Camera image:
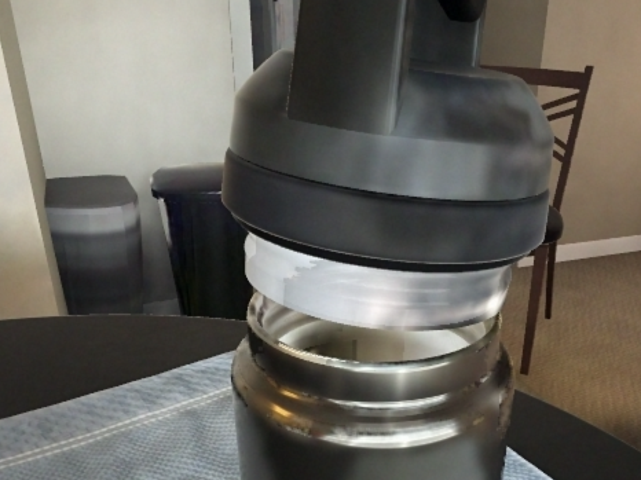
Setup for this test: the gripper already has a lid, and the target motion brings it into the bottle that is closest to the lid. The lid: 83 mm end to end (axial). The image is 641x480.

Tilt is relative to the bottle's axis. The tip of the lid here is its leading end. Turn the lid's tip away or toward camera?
away
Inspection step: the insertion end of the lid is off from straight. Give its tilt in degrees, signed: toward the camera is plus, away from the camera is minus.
2°
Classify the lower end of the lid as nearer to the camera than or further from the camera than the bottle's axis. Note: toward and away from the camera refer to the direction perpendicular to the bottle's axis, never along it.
Nearer
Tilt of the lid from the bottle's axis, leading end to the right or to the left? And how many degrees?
5 degrees left
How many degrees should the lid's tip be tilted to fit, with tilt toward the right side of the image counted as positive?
5°
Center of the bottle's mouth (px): (375, 303)
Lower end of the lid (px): (376, 277)
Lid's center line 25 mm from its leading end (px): (388, 181)
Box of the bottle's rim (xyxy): [254, 261, 495, 361]
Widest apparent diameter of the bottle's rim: 241 px
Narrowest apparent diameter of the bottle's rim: 99 px
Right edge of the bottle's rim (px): (494, 306)
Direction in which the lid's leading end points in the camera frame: [-0.13, 0.91, 0.41]
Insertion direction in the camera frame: [-0.04, 0.90, 0.44]
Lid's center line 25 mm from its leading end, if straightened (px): (379, 182)
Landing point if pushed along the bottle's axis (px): (375, 328)
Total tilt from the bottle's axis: 5 degrees
